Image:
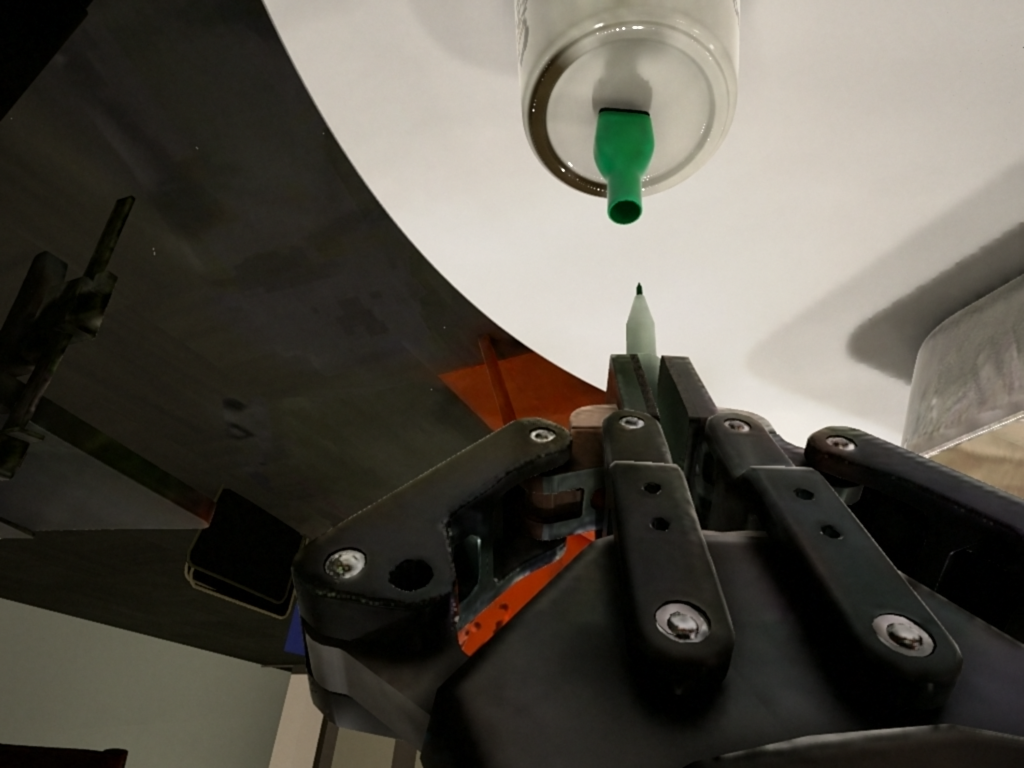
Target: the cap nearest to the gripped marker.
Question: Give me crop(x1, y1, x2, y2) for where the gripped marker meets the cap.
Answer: crop(550, 140, 780, 370)
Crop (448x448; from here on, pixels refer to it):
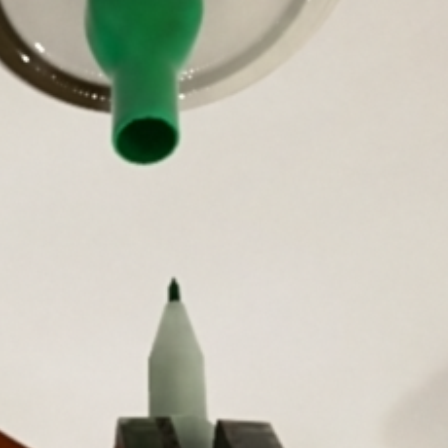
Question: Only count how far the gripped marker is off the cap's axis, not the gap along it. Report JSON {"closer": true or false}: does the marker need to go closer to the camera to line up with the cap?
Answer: {"closer": true}
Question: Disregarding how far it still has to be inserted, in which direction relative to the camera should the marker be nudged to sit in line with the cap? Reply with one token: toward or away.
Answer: toward
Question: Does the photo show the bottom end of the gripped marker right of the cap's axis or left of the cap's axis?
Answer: right
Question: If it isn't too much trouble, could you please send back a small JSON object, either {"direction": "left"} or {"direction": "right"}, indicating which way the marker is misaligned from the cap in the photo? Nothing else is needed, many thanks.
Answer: {"direction": "right"}
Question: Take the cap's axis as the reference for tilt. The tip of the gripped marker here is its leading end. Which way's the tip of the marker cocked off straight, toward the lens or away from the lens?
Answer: Toward
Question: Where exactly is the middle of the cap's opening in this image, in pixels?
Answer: (145, 141)
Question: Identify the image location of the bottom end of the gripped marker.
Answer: (173, 275)
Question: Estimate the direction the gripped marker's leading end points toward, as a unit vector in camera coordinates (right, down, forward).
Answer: [0.03, -0.95, 0.32]
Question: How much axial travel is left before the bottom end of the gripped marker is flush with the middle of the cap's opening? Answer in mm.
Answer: 24.1 mm
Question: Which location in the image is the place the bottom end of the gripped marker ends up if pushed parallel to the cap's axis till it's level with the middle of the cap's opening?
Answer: (169, 164)
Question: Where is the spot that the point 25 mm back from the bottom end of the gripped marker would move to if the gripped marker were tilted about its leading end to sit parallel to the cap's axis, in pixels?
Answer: (178, 408)
